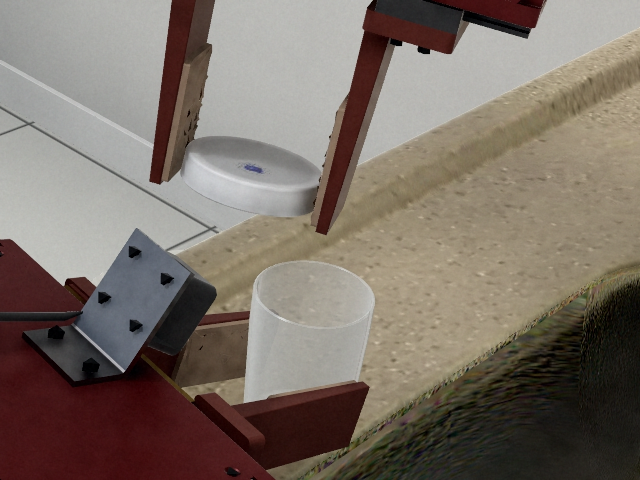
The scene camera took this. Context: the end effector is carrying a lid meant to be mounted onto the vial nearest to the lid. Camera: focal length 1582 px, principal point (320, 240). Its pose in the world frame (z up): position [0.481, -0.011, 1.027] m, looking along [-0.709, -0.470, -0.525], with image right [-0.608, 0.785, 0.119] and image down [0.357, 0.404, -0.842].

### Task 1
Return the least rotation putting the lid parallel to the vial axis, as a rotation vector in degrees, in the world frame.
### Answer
[-1, 13, 0]

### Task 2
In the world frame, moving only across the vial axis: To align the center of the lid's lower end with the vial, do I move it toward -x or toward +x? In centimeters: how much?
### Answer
1.73 cm -x

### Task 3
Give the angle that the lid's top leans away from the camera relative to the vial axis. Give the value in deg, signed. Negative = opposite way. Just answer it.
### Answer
11

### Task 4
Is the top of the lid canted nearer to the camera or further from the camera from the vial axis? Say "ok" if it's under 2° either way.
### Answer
Further

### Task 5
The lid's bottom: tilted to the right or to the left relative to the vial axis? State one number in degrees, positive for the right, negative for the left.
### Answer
-7

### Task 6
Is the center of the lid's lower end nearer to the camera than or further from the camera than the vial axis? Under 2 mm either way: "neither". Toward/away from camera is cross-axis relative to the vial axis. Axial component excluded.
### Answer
Nearer

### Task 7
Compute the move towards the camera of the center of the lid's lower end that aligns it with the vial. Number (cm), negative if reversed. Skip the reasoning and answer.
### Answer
-0.40

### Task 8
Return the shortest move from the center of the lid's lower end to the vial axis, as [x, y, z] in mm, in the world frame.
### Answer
[-17.3, 17.6, 0.0]

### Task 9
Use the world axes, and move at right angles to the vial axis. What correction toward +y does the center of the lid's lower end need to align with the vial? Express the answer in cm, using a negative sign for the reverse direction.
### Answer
1.76
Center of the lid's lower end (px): (249, 188)
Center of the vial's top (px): (314, 292)
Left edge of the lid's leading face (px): (180, 171)
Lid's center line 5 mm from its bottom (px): (253, 173)
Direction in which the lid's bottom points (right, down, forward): [-0.24, 0.91, 0.35]
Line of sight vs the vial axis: 56°
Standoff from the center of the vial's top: 3.77 cm
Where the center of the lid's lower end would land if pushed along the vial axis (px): (238, 289)
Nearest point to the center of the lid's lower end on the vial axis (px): (328, 191)
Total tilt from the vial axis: 13°
